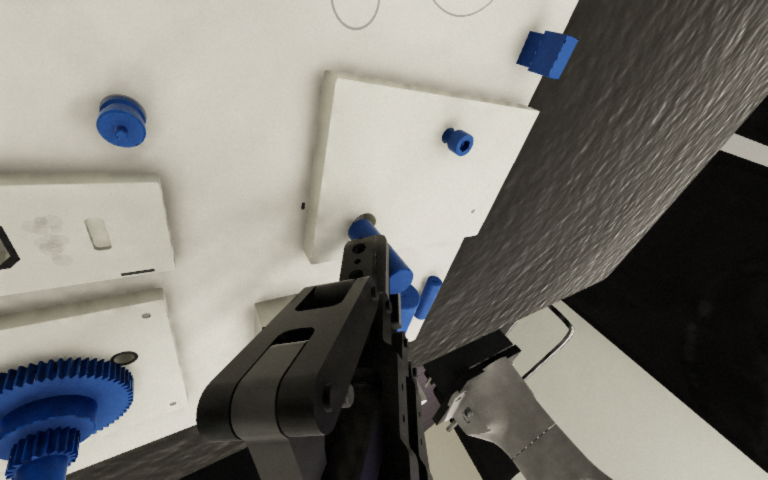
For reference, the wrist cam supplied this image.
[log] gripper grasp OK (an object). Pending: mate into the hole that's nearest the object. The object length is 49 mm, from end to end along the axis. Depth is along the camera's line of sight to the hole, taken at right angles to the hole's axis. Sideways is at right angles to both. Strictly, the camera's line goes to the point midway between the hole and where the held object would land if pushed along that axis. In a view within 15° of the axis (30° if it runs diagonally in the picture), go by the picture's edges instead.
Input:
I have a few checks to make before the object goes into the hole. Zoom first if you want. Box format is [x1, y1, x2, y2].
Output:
[290, 170, 420, 300]
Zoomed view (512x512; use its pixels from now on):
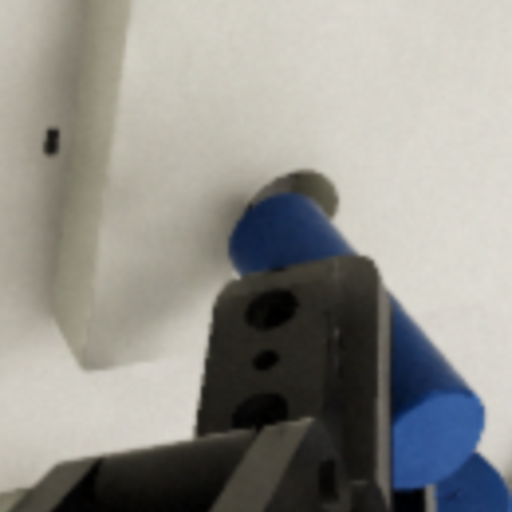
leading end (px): [276, 237]
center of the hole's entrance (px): [290, 217]
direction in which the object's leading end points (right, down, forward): [-0.45, -0.54, 0.72]
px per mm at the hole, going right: 6.5
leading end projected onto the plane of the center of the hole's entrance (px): [265, 223]

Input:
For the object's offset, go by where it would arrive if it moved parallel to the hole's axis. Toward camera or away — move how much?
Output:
2.4 mm away from the camera.

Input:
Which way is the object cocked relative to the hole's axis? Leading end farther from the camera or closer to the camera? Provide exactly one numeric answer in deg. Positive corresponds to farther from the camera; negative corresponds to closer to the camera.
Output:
+7

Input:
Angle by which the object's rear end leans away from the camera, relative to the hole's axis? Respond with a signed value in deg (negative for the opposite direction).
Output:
-7
